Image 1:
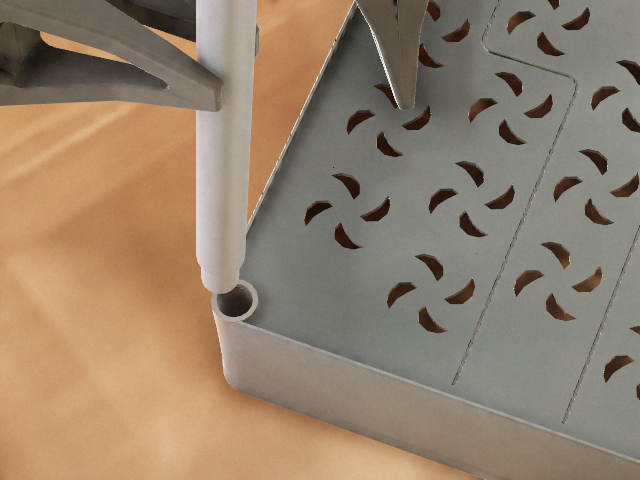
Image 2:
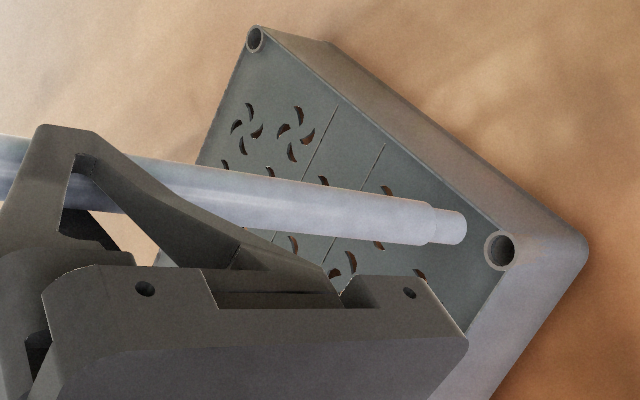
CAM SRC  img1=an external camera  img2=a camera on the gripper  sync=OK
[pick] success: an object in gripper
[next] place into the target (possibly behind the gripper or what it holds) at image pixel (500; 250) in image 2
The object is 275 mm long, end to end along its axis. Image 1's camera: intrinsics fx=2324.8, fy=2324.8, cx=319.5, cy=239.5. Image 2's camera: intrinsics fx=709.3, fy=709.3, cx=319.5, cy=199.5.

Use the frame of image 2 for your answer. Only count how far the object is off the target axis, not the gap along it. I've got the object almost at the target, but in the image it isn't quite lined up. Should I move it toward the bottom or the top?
bottom
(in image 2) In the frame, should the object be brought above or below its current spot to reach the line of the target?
Below
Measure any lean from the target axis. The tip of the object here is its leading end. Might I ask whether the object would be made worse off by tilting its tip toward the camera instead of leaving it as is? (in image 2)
Yes
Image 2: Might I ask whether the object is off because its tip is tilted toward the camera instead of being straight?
Yes
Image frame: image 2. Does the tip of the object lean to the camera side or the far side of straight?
It leans to the camera side, by 6°.
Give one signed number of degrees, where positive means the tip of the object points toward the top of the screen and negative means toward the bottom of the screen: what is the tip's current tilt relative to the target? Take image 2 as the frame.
-4
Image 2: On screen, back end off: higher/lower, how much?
Higher, 4°
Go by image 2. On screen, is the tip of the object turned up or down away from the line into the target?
down
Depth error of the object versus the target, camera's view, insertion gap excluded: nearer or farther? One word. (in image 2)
nearer
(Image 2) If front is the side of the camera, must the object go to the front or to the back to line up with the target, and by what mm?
To the back, 3.1 mm.
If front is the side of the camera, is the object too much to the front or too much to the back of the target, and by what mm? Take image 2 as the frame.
Too much to the front, 3.1 mm.
